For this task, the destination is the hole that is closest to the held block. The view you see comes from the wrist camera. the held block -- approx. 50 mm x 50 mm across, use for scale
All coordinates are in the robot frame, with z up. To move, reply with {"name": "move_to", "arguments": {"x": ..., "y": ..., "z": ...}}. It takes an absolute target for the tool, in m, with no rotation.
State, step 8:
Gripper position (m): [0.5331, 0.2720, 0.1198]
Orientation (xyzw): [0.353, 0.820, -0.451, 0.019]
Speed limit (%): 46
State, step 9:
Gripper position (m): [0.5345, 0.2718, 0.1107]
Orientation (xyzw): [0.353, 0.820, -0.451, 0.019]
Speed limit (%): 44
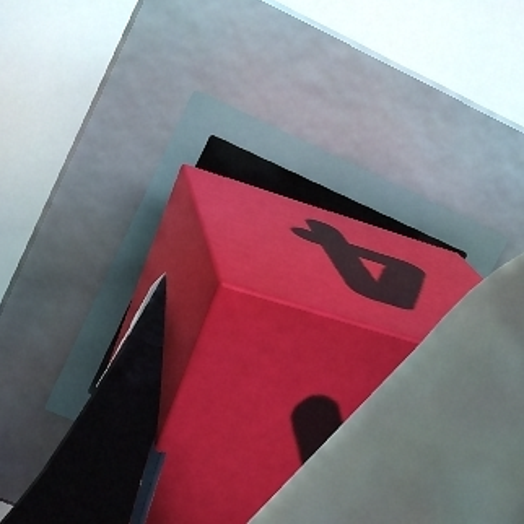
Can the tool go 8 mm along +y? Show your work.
Now at [0.5345, 0.2718, 0.1107]
Move by [0.0000, 0.0080, 0.0000]
x: 0.5345 + 0.0000 = 0.5345
y: 0.2718 + 0.0080 = 0.2798
z: 0.1107 + 0.0000 = 0.1107
=> {"name": "move_to", "arguments": {"x": 0.5345, "y": 0.2798, "z": 0.1107}}
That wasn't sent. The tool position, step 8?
[0.5331, 0.2720, 0.1198]
